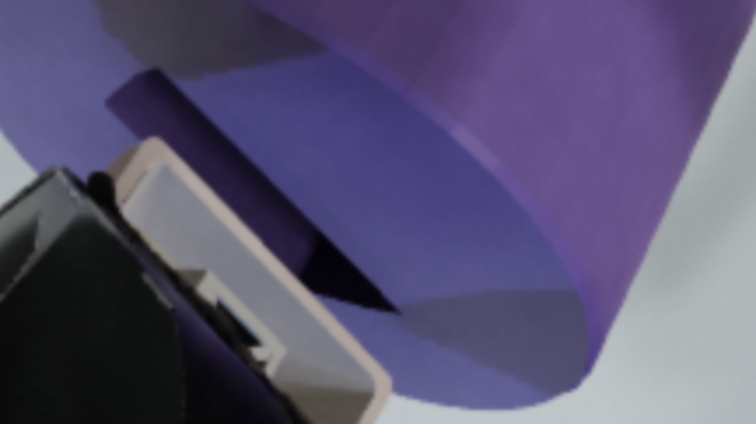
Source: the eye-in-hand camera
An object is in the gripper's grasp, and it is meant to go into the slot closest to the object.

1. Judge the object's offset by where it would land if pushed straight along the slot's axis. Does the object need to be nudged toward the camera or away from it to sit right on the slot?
Away from it

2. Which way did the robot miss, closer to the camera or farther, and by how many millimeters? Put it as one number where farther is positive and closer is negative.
-2.2 mm

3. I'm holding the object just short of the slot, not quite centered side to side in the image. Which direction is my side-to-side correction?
Leftward.

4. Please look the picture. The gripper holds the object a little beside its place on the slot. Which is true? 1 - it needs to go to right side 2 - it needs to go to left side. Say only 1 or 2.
2

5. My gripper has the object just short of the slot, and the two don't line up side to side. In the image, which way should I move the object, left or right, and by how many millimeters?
Left, 1.9 mm

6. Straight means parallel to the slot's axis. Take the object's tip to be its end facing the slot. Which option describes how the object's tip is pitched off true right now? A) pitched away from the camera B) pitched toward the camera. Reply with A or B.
A

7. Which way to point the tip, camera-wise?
Toward the camera.
